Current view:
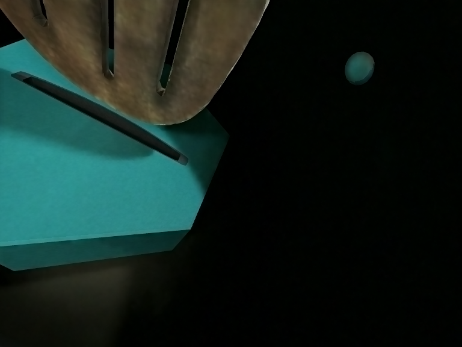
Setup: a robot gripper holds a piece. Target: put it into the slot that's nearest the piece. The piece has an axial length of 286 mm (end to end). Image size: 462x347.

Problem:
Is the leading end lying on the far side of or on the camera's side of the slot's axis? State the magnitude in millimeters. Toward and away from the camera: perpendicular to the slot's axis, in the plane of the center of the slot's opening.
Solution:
1.6 mm to the far side

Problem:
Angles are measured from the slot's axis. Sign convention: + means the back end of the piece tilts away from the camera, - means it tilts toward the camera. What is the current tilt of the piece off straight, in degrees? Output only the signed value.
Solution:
-6.2

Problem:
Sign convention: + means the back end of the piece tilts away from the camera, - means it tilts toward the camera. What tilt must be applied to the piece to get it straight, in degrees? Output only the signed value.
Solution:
+6.2

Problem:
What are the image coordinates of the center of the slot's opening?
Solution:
(110, 118)

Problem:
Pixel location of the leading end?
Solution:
(109, 103)

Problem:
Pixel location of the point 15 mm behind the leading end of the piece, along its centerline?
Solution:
(108, 65)

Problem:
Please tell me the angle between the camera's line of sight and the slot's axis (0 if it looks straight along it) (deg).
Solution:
43.3

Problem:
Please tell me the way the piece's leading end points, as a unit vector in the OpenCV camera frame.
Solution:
[-0.44, 0.41, 0.80]

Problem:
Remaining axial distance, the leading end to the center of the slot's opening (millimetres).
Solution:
5.1 mm

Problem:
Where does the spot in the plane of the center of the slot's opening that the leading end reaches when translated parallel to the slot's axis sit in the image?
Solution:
(109, 114)

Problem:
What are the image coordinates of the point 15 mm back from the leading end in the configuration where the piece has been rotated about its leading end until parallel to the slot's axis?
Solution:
(108, 61)

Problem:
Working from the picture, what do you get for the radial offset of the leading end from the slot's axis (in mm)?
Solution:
1.7
